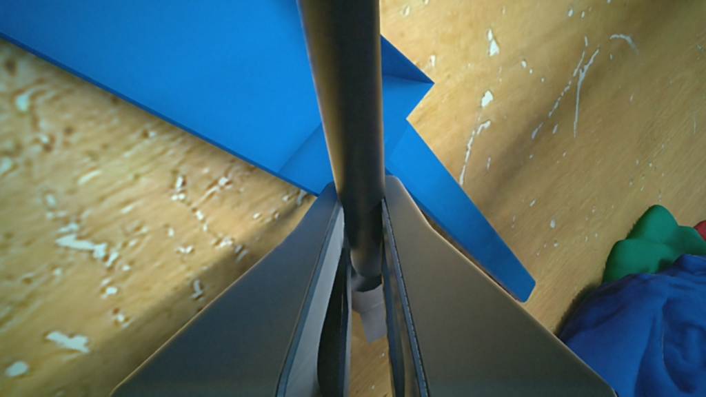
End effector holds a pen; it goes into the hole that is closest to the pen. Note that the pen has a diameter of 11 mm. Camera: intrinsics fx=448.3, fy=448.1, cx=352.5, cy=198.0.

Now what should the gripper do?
Tilt the pen's back end 16.6° away from the camera, pivoting on its leading end. Move the pen 0.25 cm left and 0.17 cm toward the camera. Then push it straight in.

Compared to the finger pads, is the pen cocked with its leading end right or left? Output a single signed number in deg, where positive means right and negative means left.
0.1

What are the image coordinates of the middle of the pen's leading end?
[369, 262]

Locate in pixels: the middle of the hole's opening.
[363, 271]

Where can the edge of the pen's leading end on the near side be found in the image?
[373, 278]

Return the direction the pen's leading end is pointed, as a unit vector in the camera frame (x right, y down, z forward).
[0.08, 0.50, 0.86]

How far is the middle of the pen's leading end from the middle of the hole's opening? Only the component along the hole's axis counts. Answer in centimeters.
0.20 cm

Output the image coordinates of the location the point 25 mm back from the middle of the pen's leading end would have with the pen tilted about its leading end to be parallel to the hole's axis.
[358, 205]

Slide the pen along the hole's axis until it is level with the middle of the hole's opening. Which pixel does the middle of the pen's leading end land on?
[370, 265]
